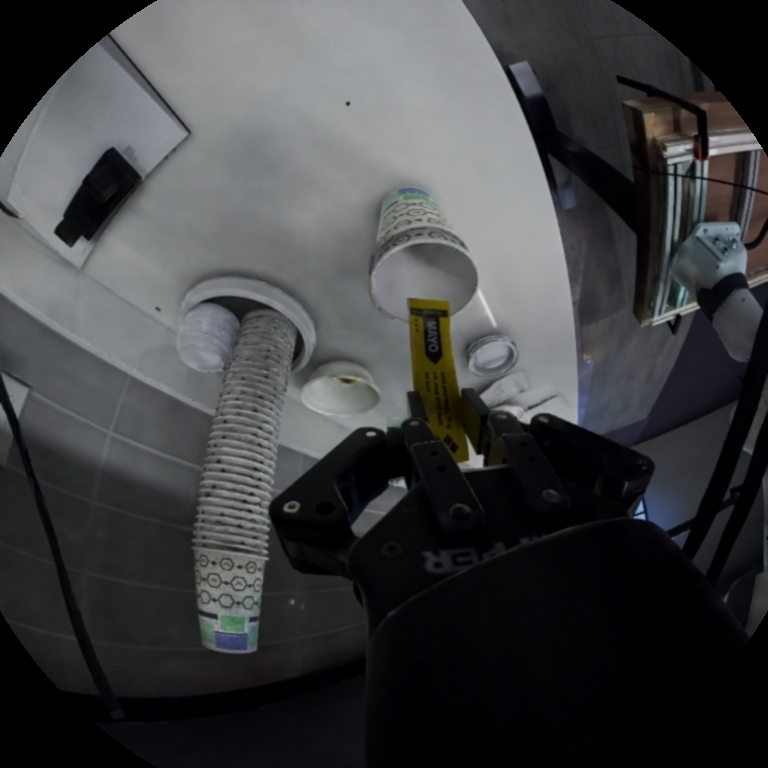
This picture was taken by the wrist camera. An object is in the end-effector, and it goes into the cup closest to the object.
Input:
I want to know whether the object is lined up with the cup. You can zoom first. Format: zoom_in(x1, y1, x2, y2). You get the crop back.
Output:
zoom_in(230, 60, 620, 450)
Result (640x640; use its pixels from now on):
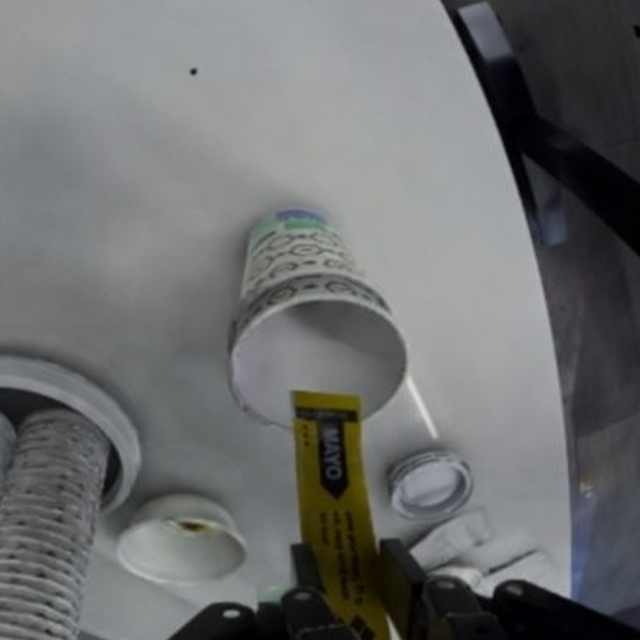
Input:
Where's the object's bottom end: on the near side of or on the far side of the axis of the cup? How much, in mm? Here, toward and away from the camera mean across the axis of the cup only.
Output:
Near side, 16.8 mm
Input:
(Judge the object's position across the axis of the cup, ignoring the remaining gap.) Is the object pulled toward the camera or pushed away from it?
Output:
pulled
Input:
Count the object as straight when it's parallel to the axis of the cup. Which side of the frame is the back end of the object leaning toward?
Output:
Left
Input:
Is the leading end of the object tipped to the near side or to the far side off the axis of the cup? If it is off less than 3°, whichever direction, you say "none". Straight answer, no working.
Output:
Near side
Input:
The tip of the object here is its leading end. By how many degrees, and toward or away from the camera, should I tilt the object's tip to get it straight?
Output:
8 degrees, away from the camera.
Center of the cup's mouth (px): [320, 372]
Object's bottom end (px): [324, 392]
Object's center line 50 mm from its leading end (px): [338, 499]
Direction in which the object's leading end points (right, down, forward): [-0.03, -0.92, 0.39]
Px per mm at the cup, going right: 2.1
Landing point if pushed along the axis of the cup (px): [315, 346]
